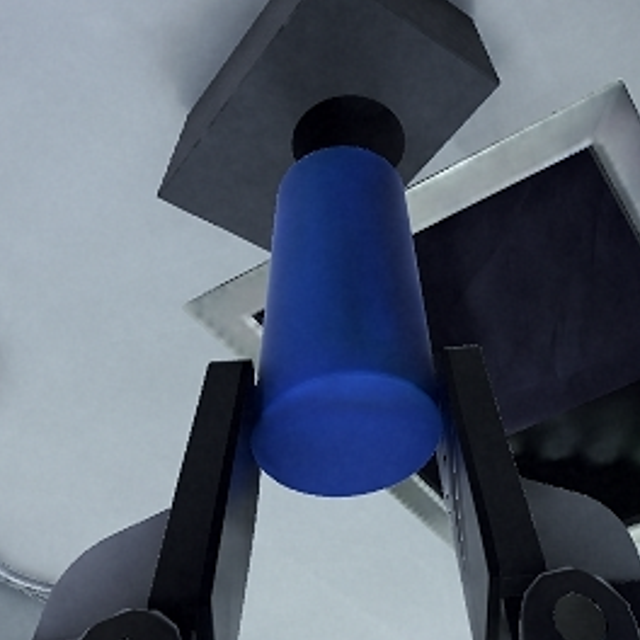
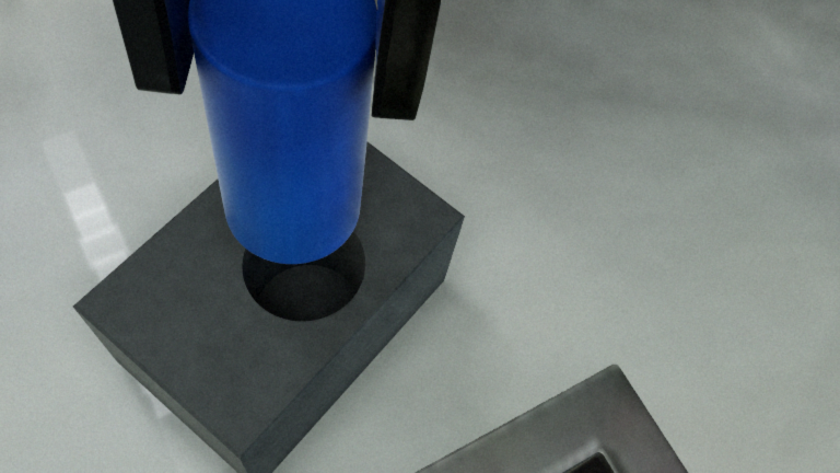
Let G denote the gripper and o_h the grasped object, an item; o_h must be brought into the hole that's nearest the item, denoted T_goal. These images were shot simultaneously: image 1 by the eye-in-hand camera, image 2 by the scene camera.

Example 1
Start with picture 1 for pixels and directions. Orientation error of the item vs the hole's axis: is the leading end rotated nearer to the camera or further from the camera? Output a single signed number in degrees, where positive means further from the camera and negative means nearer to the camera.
+1.9
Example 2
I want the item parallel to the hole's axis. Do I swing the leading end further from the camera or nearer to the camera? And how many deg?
Nearer, 1.9 degrees
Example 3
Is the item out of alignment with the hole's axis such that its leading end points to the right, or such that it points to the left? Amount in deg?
Left, 1.2 degrees
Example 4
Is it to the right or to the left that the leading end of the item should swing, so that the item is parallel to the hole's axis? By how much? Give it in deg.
Right, 1.2 degrees
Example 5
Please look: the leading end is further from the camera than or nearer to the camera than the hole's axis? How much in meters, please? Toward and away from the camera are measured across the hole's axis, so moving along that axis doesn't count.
Nearer, 0.002 m
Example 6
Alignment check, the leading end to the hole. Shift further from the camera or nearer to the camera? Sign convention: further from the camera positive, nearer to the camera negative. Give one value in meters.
+0.002
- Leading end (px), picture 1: (341, 199)
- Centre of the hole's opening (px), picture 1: (348, 144)
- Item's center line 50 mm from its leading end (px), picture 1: (347, 378)
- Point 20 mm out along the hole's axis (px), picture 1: (349, 190)
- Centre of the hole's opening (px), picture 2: (304, 263)
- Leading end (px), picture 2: (293, 204)
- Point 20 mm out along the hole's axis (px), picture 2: (301, 227)
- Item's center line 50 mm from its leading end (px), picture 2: (287, 56)
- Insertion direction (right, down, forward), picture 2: [-0.10, 0.43, 0.90]
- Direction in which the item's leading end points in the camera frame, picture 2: [-0.12, 0.46, 0.88]
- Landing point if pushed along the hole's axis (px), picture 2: (297, 254)
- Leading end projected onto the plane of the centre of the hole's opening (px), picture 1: (341, 137)
